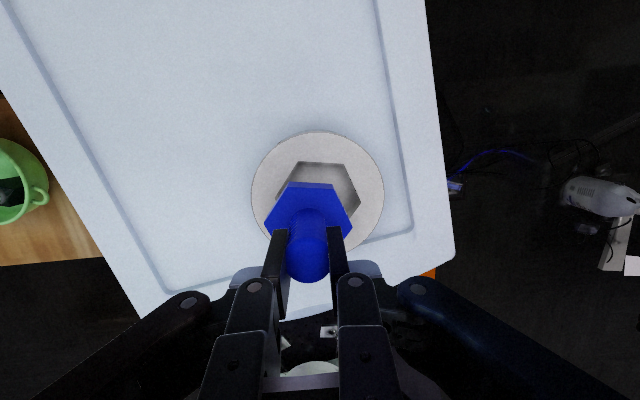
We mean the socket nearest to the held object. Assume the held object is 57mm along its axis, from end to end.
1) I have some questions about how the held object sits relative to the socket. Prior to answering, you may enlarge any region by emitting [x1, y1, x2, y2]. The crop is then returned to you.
[210, 130, 390, 310]
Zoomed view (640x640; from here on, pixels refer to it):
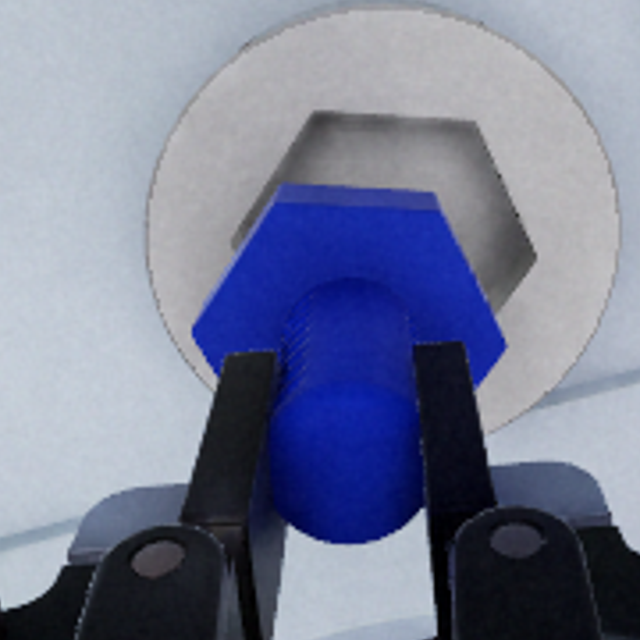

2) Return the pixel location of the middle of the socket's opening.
[385, 250]

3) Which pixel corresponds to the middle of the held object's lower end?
[350, 310]

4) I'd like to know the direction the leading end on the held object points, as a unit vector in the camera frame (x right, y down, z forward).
[-0.04, -0.30, 0.95]

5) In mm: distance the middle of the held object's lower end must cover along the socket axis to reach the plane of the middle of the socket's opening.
11.3 mm

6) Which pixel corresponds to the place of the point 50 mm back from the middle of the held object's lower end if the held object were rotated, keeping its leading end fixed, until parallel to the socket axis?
[350, 456]

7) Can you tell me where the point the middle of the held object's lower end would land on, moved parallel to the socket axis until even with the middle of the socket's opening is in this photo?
[350, 288]

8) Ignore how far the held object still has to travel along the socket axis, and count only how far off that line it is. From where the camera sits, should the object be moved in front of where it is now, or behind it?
in front

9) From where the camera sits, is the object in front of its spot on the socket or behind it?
behind

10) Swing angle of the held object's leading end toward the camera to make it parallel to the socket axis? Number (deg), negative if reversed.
1
